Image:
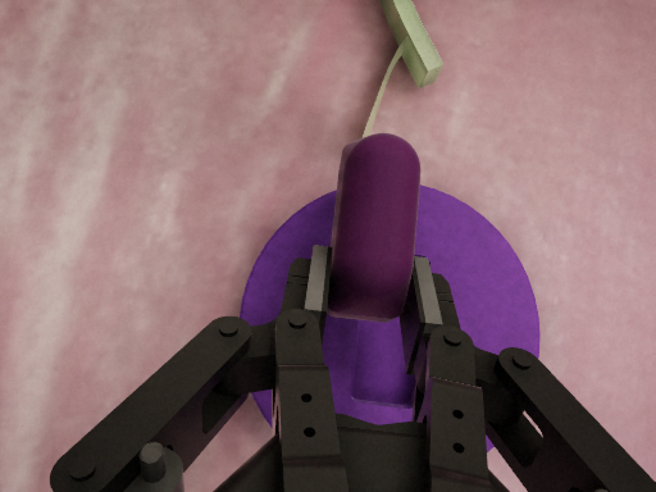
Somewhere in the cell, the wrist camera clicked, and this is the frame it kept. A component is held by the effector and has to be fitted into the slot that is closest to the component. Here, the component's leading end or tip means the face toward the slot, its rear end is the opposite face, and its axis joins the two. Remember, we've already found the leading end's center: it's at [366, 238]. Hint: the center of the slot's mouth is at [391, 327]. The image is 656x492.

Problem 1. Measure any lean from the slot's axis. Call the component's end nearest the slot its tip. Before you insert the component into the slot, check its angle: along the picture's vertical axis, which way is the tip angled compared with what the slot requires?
Down
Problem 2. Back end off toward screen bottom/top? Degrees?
Toward screen top, 4°
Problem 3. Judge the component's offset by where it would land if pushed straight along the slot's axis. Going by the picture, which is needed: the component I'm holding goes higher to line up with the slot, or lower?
lower
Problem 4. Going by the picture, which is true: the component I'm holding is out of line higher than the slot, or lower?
higher
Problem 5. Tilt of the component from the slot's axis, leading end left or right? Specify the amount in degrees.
0 deg
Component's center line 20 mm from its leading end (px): [373, 224]
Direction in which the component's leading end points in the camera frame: [-0.05, 0.23, 0.97]
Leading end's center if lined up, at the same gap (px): [401, 327]
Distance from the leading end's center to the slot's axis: 37 mm
